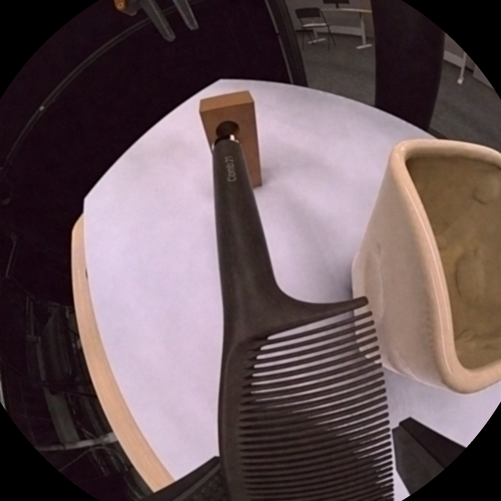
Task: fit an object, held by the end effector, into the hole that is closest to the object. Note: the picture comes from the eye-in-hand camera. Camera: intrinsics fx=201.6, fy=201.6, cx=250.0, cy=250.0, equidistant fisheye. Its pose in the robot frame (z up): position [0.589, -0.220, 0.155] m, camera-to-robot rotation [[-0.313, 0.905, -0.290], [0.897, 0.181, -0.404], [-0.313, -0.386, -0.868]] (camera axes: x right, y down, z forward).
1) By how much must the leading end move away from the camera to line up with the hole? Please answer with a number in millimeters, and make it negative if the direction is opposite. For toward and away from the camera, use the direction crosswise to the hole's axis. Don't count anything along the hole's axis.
7.2

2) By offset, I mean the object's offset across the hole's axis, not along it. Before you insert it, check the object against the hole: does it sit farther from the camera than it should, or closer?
Closer

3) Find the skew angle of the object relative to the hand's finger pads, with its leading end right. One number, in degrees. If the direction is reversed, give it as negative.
3

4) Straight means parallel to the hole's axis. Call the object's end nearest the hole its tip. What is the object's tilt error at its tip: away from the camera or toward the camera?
The tip is off by 5° away from the camera.

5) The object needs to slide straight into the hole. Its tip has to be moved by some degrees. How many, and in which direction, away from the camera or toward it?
5 degrees, toward the camera.

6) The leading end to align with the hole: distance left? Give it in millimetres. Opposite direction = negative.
-2.5

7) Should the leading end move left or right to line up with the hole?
Right

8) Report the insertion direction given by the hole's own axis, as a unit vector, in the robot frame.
[-0.88, -0.48, 0.00]

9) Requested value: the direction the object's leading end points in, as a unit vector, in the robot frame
[-0.86, -0.50, -0.08]

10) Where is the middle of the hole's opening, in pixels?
(227, 131)

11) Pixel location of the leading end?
(226, 145)

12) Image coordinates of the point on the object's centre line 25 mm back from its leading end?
(229, 166)

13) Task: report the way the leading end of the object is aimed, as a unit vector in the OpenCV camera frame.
[-0.16, -0.84, 0.52]

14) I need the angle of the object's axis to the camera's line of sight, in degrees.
28

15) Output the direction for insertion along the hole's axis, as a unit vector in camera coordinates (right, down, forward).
[-0.16, -0.88, 0.45]

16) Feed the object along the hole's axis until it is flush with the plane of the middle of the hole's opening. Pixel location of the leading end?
(223, 123)
